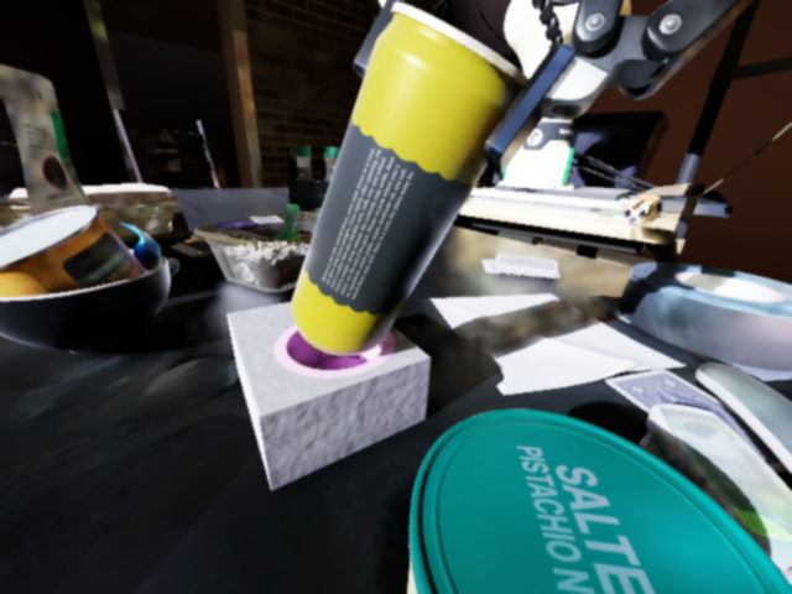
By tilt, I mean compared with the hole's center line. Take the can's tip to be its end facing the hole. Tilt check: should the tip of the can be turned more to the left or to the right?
right
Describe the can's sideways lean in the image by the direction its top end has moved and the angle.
Right, 20°
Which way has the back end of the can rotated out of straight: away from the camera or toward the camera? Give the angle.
Toward the camera, 17°
